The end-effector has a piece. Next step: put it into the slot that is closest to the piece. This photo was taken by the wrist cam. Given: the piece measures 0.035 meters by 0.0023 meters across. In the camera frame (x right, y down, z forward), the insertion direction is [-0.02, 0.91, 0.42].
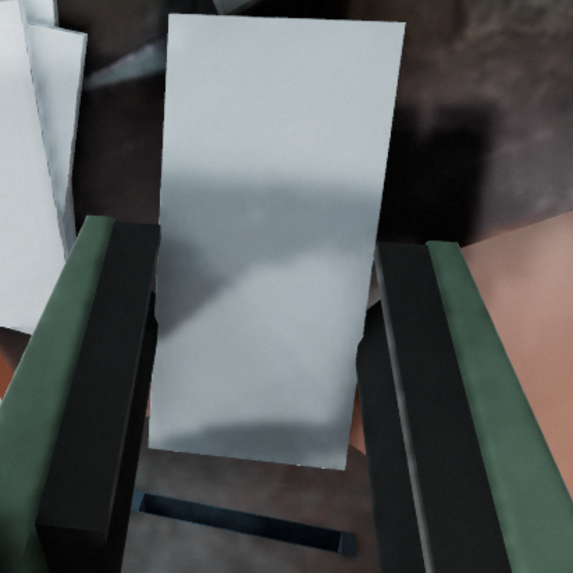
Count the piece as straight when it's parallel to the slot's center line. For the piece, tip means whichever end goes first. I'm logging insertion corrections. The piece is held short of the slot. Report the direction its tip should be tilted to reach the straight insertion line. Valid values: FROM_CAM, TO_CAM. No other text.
FROM_CAM

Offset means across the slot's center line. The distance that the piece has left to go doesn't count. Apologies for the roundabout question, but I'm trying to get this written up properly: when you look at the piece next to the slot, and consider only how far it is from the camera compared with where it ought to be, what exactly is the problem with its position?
It's too far from the camera

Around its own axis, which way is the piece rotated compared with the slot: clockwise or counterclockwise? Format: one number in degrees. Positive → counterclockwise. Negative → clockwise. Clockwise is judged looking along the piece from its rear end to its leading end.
6

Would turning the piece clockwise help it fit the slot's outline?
Yes.

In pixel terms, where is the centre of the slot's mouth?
(238, 521)

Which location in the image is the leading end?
(244, 456)

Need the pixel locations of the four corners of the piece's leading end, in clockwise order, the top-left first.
(150, 442), (342, 463), (344, 470), (148, 448)

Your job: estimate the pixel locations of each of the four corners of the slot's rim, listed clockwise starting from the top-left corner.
(144, 493), (341, 532), (341, 552), (138, 511)

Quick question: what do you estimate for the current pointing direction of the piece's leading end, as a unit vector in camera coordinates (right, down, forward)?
[-0.05, 0.97, 0.26]

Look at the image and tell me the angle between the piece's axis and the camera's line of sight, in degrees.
58 deg

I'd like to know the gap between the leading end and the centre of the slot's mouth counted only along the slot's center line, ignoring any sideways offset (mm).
13.7 mm

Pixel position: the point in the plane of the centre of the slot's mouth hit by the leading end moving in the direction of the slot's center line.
(239, 512)

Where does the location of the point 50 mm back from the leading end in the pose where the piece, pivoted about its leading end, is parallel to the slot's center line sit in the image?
(271, 195)

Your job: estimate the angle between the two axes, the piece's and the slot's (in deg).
10 deg

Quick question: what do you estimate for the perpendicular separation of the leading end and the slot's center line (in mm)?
2.3 mm
